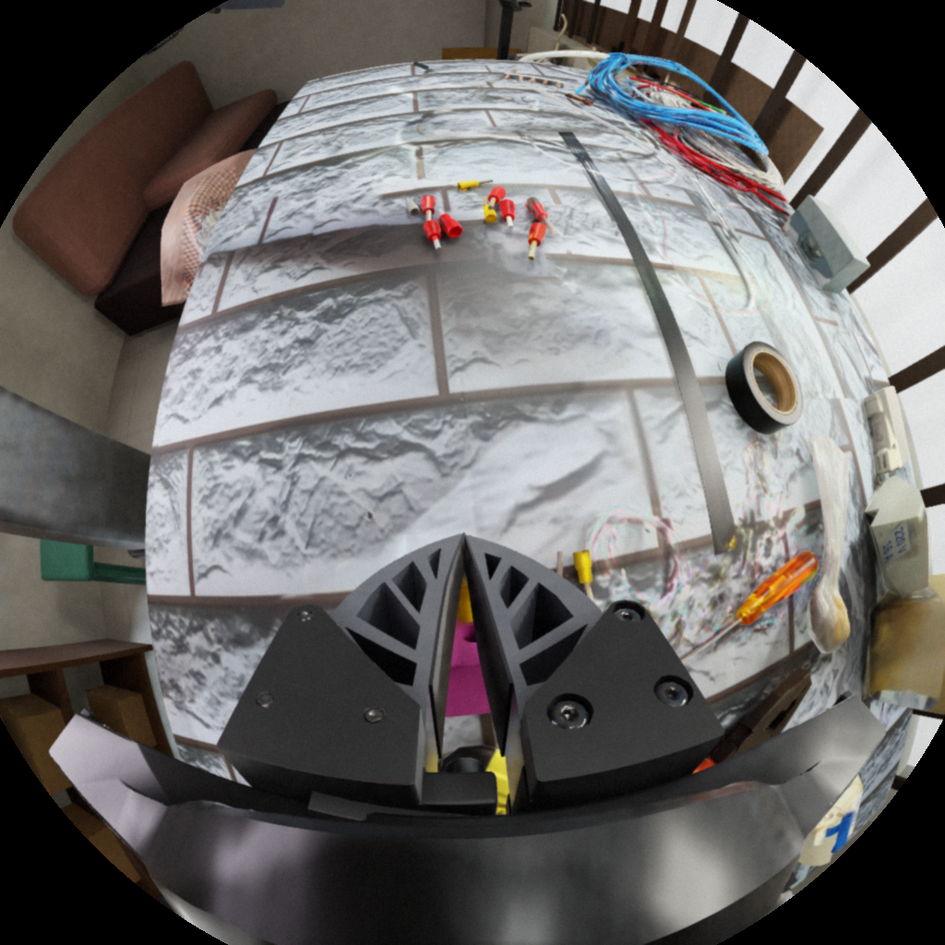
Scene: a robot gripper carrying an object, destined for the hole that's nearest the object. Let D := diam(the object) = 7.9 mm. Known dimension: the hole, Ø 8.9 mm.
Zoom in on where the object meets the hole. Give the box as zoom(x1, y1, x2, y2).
zoom(400, 530, 520, 650)
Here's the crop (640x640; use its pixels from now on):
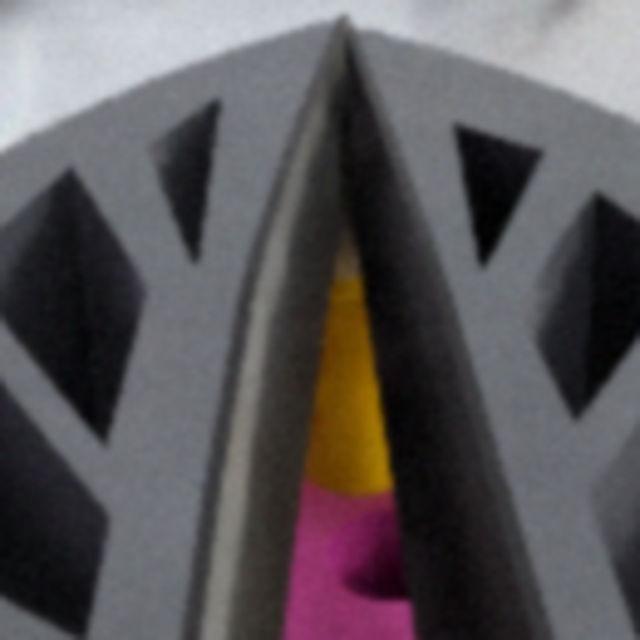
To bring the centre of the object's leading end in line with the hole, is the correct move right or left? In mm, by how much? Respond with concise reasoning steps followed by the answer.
Leading end at (358, 460), hole at (395, 553)
Gap along the axis ≈ 0.8 mm
Pushed straight in, it lands at (358, 469)
Its miss has a component of 32.9 px left
Scale that way ≈ 15.38 px/mm
Offset = 32.9 / 15.38 = 2.1 mm
So: 2.1 mm right
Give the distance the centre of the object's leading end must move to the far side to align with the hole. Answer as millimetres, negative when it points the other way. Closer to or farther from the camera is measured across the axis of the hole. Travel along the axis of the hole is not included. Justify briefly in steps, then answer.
Leading end at (358, 460), hole at (395, 553)
Gap along the axis ≈ 0.8 mm
Pushed straight in, it lands at (358, 469)
Its miss has a component of 86.2 px to the far side
Scale that way ≈ 9.75 px/mm
Offset = 86.2 / 9.75 = 8.8 mm
So: -8.8
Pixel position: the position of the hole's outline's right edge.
(466, 550)
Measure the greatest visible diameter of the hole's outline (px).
142
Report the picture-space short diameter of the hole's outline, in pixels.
92
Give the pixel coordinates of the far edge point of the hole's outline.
(392, 508)
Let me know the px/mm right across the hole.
15.8
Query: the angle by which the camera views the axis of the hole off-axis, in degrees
48
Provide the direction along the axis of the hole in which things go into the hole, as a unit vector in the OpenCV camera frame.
[0.03, 0.96, 0.29]
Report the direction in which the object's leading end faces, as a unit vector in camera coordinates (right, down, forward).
[0.04, 0.96, 0.29]
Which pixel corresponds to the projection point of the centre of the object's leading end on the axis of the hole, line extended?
(394, 545)
